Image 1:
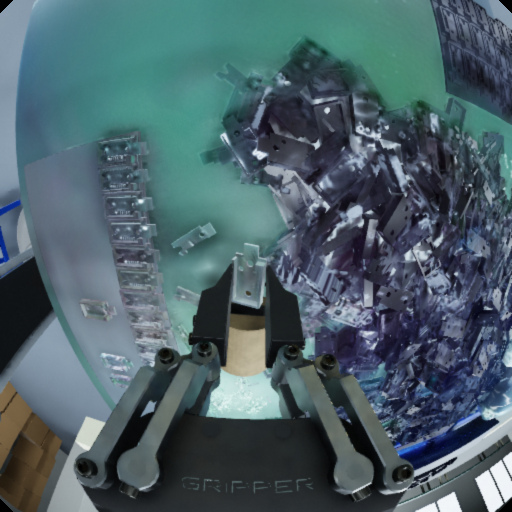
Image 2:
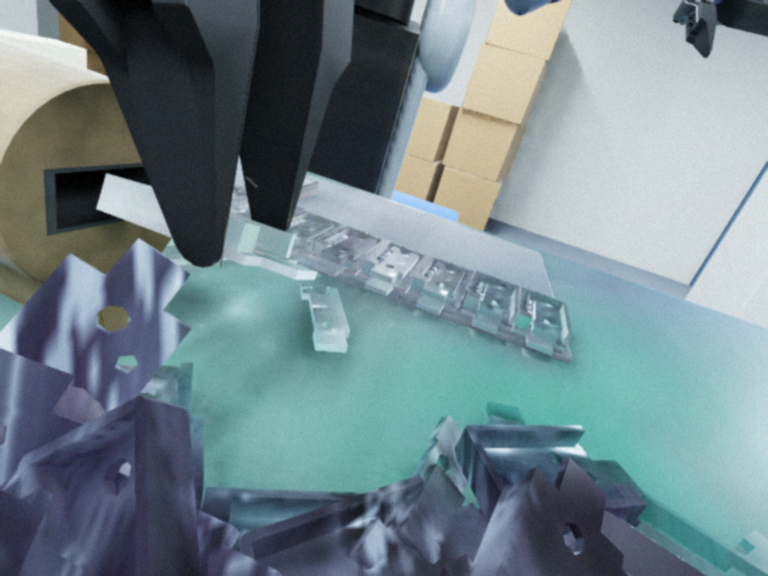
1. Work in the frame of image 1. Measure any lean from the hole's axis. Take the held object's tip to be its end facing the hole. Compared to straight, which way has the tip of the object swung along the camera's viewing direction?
Away from the camera
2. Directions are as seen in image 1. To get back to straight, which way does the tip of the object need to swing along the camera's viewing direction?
Toward the camera
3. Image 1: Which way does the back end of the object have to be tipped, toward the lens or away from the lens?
Away from the lens
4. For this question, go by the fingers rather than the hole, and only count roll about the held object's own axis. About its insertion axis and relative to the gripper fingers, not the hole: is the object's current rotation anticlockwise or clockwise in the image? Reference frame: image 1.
clockwise
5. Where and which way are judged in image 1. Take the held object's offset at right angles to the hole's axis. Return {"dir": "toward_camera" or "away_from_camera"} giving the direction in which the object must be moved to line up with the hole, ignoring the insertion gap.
{"dir": "away_from_camera"}
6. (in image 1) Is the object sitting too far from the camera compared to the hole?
No
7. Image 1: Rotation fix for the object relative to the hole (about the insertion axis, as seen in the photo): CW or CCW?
CCW
